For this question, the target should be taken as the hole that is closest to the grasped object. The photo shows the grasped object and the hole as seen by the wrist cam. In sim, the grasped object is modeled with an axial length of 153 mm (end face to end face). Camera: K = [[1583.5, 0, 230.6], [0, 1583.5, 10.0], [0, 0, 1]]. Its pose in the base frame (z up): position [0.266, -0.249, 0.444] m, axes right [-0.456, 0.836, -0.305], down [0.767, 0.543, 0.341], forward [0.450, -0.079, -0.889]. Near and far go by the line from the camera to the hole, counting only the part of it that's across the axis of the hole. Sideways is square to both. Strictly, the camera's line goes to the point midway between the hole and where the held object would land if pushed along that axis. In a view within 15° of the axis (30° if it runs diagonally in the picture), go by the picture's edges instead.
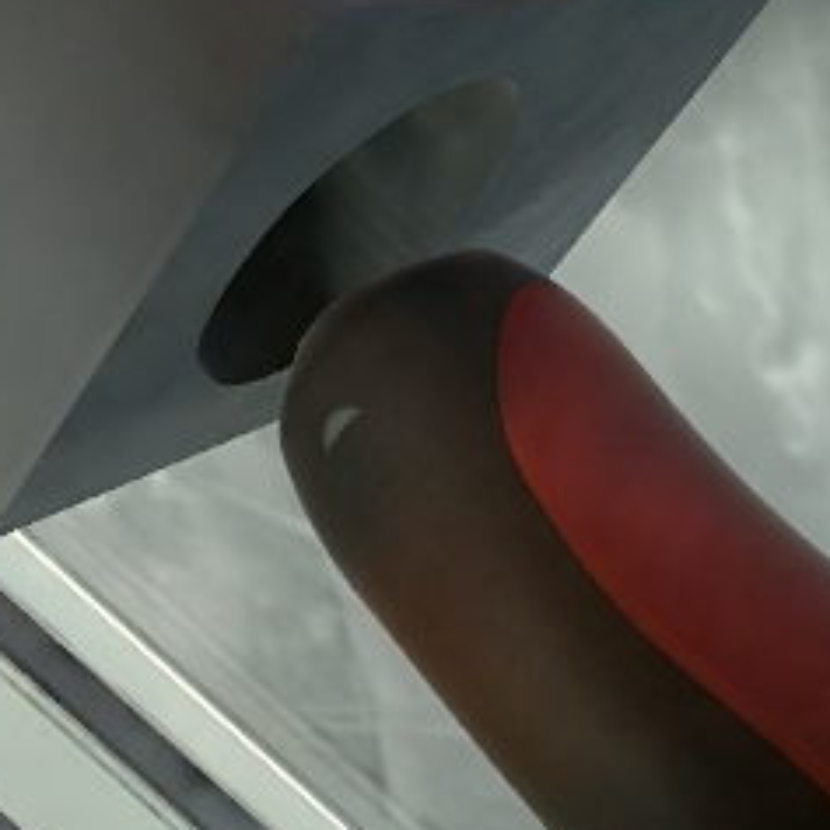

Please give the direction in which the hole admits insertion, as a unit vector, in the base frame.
[0.00, -0.90, -0.44]

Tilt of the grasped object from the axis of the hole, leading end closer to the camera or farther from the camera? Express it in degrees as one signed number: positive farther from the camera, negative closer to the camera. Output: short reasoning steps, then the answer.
If it were straight, the grasped object would be seen about 73° from end-on
It's seen about 75° from end-on
Its tail end leans 75 - 73 = 2° farther from the camera, so its leading end points closer to the camera
Answer: -2

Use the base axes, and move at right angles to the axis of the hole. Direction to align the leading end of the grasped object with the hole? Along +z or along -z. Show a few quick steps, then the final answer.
Move right ≈ 3.6 mm, along [-0.83, 0.24, -0.50]
Move farther from the camera ≈ 0.0 mm, along [0.56, 0.36, -0.75]
z: 3.6 × -0.5 + 0.0 × -0.75 = -1.8 mm
Answer: -z

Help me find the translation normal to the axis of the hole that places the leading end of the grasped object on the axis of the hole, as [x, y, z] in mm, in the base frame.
[-3.0, 0.9, -1.8]

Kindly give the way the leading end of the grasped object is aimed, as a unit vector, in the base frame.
[-0.02, -0.91, -0.41]
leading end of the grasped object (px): x=349, y=311
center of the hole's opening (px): x=365, y=237
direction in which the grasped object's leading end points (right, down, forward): [-0.63, -0.65, 0.43]
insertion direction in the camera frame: [-0.62, -0.64, 0.46]
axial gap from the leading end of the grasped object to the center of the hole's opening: 2.6 mm
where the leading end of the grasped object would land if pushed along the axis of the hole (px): x=320, y=279
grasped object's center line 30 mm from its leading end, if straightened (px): x=747, y=752
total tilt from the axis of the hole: 2°
